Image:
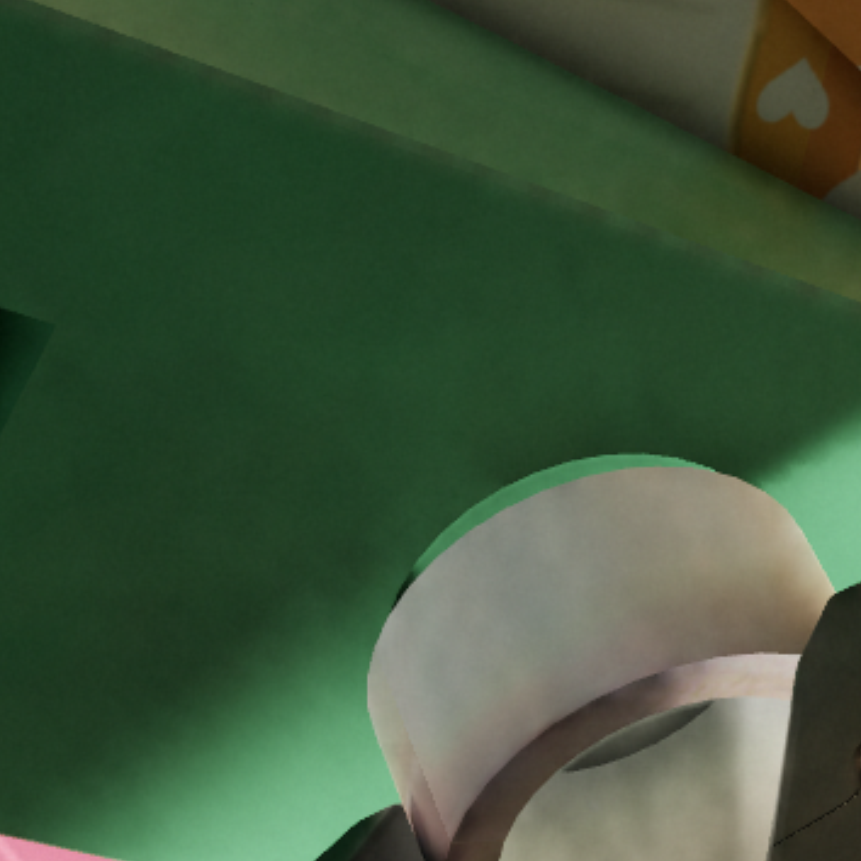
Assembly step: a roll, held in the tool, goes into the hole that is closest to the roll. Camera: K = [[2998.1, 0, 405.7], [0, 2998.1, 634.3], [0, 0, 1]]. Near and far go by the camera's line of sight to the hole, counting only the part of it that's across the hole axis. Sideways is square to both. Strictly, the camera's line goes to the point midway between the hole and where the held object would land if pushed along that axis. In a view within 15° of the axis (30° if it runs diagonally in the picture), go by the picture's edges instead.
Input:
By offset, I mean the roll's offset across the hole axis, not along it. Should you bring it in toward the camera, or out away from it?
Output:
Out away from it
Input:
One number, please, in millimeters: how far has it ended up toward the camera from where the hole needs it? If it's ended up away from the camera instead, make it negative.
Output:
+19 mm
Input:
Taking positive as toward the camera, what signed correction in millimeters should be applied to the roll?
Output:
-19 mm
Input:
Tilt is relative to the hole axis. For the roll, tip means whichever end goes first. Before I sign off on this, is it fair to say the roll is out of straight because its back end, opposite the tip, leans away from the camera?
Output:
Yes
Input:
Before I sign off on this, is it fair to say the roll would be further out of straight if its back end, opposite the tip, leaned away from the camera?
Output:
Yes
